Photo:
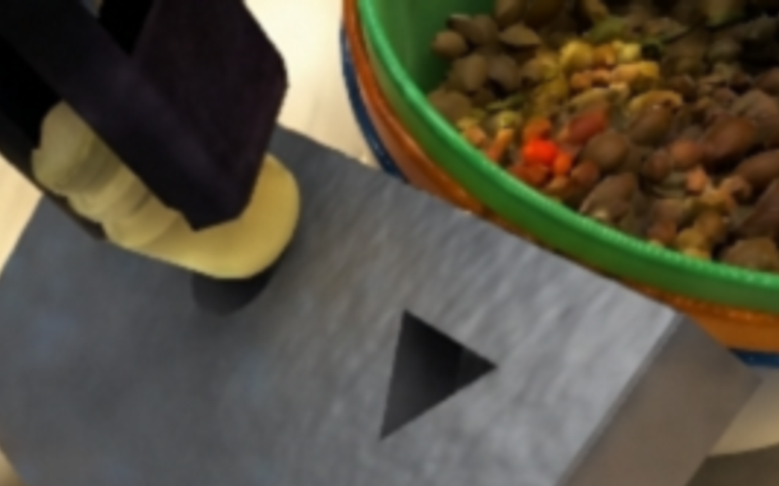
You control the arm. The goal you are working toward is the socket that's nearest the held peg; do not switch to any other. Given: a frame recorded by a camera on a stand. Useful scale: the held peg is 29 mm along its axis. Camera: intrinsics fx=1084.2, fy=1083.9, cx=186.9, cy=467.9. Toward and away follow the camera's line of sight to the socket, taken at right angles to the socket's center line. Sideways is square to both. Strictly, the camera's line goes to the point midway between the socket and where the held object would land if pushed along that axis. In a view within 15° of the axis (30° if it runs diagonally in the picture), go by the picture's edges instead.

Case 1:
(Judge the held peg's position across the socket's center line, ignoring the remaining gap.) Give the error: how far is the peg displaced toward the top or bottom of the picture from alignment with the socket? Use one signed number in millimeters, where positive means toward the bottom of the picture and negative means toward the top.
-3.8 mm
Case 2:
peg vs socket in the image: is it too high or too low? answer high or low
high
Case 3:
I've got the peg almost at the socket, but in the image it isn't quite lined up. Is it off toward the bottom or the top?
top
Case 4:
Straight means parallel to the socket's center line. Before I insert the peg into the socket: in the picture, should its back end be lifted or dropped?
Lifted
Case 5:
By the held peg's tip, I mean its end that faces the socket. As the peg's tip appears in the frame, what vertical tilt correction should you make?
Tip tilted down
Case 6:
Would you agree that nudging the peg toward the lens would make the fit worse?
Yes
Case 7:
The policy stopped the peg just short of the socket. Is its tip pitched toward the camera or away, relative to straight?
Its tip is pitched away from the camera.
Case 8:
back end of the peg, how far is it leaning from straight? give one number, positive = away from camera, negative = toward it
-5.0°
